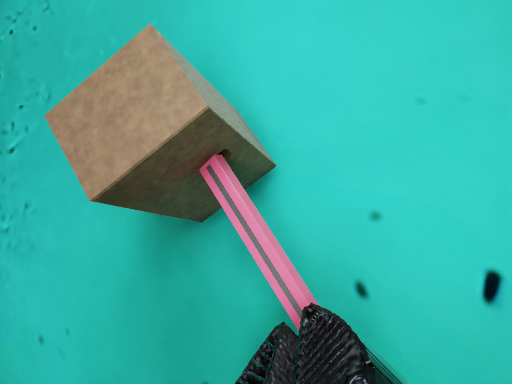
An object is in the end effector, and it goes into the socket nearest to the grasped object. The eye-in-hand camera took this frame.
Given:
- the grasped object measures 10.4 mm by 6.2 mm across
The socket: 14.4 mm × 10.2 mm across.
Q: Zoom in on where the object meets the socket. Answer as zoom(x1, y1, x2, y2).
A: zoom(170, 110, 270, 210)
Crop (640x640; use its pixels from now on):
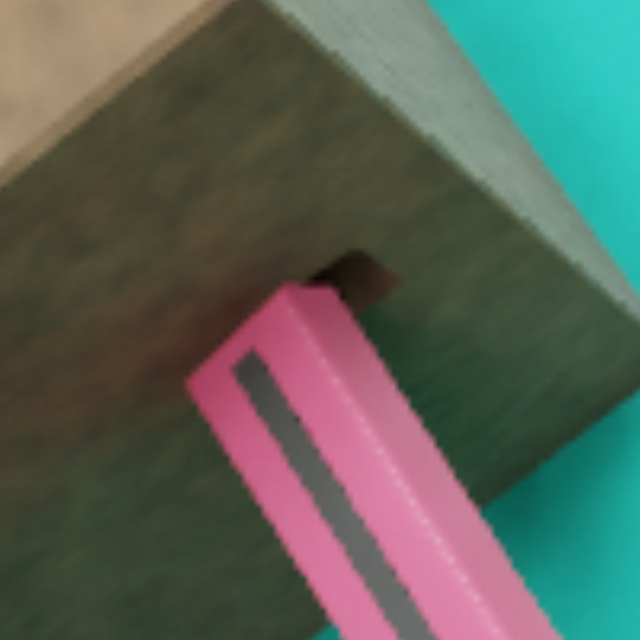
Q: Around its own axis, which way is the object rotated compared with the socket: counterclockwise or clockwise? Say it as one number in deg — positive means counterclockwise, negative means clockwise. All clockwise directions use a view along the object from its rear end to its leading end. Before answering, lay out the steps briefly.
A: Across its leading end, its midline runs from (206, 383) to (306, 285)
Matched to the socket, that would run from (194, 381) to (317, 288)
So it's rolled about 17° counterclockwise
Answer: 17
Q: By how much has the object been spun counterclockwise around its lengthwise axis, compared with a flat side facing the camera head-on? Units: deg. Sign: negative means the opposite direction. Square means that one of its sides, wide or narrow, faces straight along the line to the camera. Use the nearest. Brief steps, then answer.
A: Across its leading end, its midline runs from (206, 383) to (306, 285)
Square to the camera, that would run from (188, 376) to (322, 293)
So it's rolled about 30° counterclockwise
Answer: 30
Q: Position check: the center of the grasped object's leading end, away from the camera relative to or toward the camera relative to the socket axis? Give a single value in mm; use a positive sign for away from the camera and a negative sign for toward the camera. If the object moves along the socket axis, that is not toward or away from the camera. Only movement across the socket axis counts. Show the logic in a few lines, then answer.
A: Leading end at (255, 335), socket at (296, 327)
Gap along the axis ≈ 0.9 mm
Pushed straight in, it lands at (249, 325)
Its miss has a component of 28.4 px toward the camera
Scale that way ≈ 6.04 px/mm
Offset = 28.4 / 6.04 = 4.7 mm
Answer: -4.7
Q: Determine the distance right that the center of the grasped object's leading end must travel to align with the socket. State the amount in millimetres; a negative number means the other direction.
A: 2.5
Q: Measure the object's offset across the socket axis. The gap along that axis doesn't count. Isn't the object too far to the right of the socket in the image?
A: No
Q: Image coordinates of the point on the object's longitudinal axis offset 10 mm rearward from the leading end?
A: (331, 455)
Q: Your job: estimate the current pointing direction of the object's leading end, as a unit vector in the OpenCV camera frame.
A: [-0.53, -0.80, 0.28]
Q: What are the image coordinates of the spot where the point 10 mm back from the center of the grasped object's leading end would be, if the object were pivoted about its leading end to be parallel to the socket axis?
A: (334, 453)
